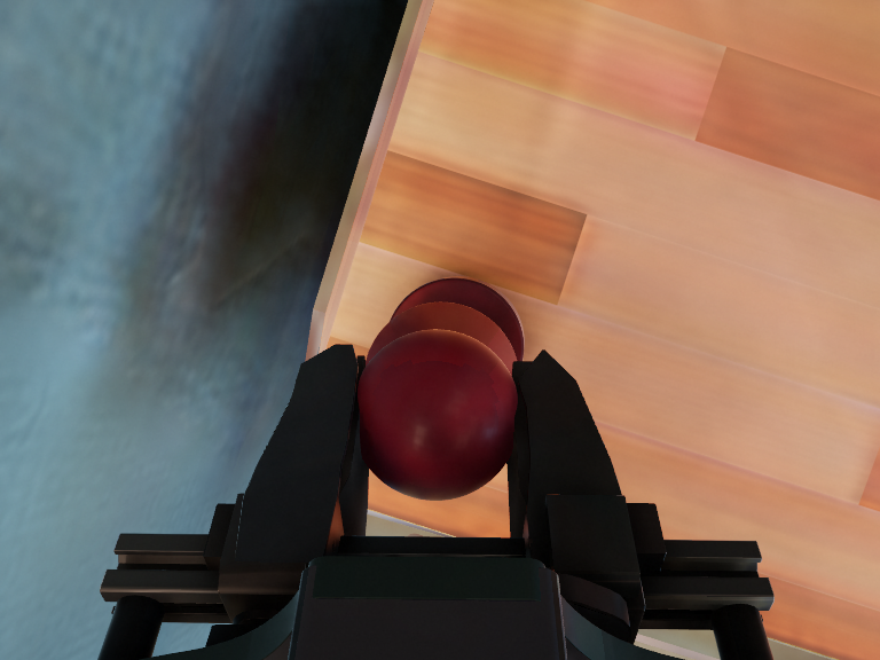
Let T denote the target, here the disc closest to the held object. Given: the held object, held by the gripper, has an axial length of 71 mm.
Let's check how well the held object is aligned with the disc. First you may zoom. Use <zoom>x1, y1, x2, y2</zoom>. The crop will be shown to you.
<zoom>290, 210, 620, 540</zoom>
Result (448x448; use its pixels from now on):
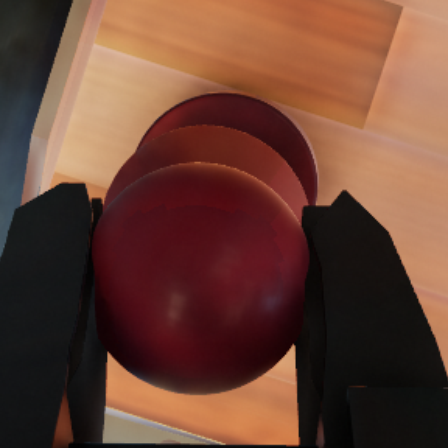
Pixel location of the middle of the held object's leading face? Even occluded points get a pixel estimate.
[205, 230]
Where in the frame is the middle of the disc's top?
[223, 187]
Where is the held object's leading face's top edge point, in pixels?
[205, 125]
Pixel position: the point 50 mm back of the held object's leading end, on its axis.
[200, 272]
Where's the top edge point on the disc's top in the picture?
[223, 91]
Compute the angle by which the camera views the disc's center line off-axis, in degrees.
5°
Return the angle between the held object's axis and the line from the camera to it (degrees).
7°
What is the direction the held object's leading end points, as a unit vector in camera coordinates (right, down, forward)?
[0.02, -0.05, 1.00]
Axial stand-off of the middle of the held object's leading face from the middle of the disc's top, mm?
Can't tell exactly when looking along the axis: about 13 to 37 mm. A side view would help.
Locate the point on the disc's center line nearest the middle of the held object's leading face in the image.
[223, 202]
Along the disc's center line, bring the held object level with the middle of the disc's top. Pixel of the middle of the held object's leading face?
[207, 212]
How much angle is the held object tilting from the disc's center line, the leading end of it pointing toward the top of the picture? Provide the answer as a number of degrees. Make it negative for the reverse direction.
-1
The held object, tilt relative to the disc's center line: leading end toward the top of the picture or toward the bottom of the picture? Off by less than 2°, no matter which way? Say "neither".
neither
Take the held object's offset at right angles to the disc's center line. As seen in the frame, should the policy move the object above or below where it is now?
Above
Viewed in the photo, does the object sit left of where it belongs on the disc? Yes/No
Yes
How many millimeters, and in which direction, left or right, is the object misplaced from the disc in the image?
3.4 mm, left
